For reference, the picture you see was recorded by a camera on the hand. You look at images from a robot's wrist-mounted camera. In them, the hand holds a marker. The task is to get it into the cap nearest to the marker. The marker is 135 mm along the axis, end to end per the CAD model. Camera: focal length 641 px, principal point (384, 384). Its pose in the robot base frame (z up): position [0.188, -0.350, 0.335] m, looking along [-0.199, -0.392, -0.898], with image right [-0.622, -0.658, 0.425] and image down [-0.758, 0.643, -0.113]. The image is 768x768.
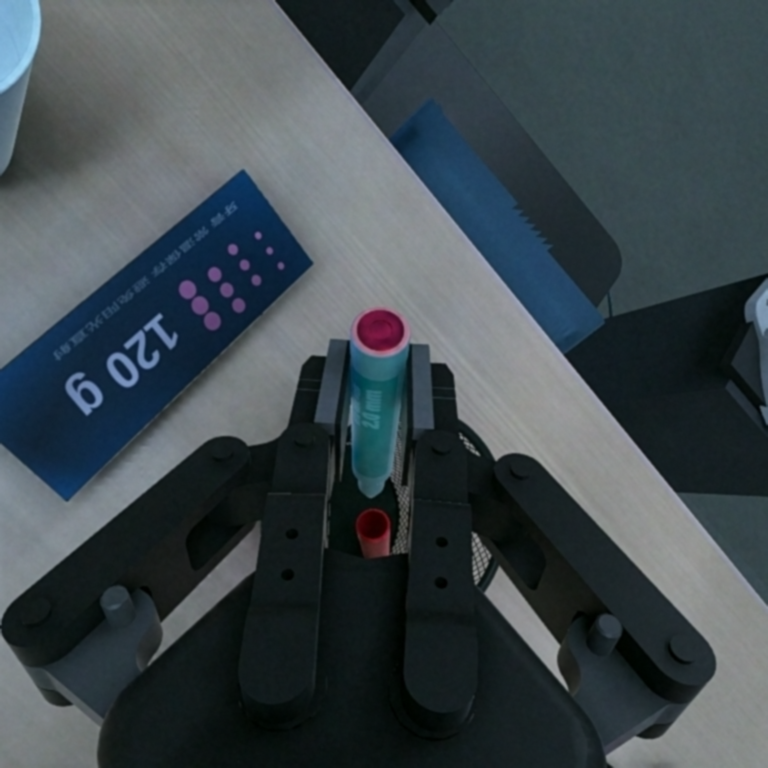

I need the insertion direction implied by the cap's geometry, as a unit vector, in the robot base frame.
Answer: [-0.60, 0.00, -0.80]

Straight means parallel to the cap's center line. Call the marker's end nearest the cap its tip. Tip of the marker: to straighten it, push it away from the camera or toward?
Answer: Toward

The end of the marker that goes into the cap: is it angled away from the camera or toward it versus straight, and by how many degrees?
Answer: Away from the camera, 5°

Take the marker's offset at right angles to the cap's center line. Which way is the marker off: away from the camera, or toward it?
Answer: away

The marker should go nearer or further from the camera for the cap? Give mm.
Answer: Nearer, 2.4 mm.

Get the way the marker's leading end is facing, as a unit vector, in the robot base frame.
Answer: [-0.51, -0.01, -0.86]

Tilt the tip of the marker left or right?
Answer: Right

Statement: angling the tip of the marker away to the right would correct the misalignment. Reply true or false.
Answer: true

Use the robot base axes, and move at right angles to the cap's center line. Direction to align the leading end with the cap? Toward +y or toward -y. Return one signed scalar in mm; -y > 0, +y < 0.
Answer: -2.0

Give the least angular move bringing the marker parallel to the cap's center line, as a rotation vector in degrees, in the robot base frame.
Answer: [1, 6, 0]
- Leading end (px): (370, 494)
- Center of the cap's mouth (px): (372, 524)
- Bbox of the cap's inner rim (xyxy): [358, 511, 387, 538]
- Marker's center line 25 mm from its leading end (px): (371, 475)
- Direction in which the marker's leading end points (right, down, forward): [-0.04, 0.48, 0.88]
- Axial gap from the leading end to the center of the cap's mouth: 31.1 mm
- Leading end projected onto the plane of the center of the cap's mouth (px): (373, 520)
